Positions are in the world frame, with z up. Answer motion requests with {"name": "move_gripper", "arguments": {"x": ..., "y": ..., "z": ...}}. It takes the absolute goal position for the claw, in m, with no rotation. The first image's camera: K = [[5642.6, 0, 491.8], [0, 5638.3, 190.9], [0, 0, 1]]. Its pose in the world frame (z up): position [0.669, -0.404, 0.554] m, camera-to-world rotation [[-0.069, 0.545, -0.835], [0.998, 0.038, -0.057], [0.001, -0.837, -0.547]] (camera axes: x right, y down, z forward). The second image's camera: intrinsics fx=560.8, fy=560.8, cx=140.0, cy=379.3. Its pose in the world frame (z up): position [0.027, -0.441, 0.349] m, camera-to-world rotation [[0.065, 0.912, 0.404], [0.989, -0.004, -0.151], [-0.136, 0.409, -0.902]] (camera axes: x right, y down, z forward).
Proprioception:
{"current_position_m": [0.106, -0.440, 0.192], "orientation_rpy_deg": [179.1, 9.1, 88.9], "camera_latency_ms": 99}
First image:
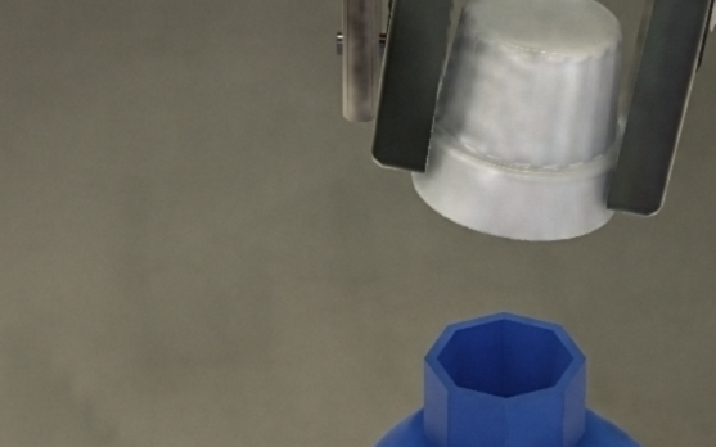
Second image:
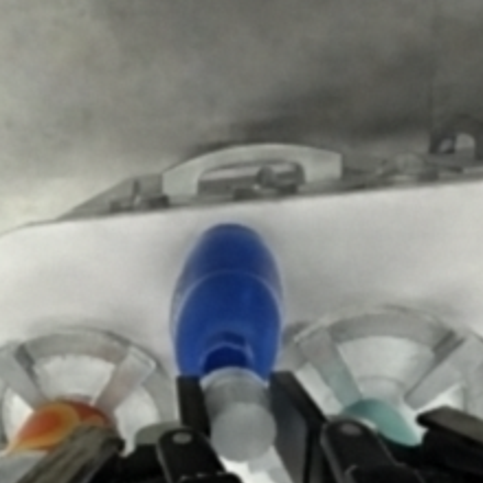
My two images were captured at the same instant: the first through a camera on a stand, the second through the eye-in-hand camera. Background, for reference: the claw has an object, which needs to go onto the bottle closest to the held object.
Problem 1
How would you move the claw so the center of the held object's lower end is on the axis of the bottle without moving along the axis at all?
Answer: {"name": "move_gripper", "arguments": {"x": 0.104, "y": -0.441, "z": 0.192}}
